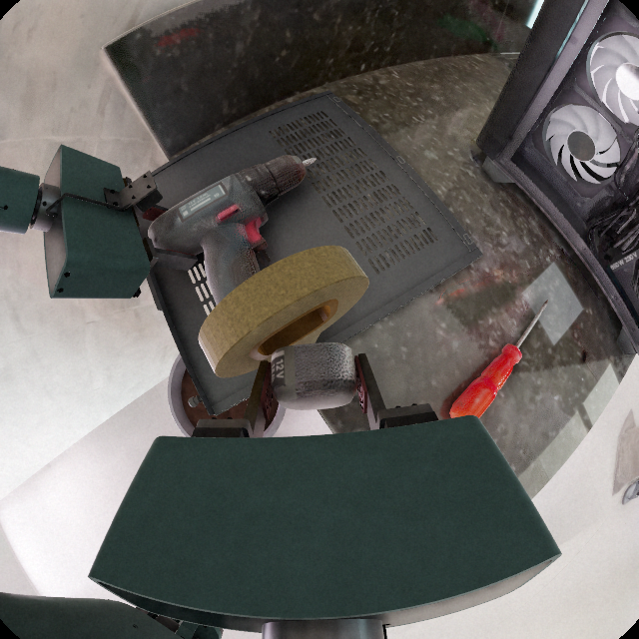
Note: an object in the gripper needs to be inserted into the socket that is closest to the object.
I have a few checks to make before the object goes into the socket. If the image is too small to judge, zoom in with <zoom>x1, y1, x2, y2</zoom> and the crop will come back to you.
<zoom>210, 260, 360, 410</zoom>
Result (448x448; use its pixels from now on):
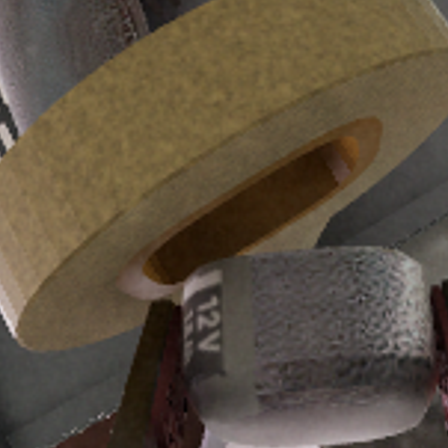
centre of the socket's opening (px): [255, 216]
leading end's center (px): [306, 294]
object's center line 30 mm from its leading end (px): [315, 424]
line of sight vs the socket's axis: 78°
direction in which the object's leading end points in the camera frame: [-0.07, -0.86, 0.50]
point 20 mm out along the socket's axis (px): [301, 289]
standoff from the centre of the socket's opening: 21.4 mm
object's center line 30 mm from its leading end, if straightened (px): [378, 407]
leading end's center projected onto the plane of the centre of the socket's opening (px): [256, 215]

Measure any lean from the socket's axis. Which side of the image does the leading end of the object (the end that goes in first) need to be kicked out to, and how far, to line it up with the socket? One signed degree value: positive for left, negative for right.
26°

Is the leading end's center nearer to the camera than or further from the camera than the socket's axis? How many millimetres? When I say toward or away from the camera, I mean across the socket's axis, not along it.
Hard to tell from this view: probably between 4.0 mm nearer and 10.0 mm further. I'd look again from closer, or from another side.

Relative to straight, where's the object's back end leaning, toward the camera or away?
It's leaning toward the camera.
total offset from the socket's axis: 0.3 mm
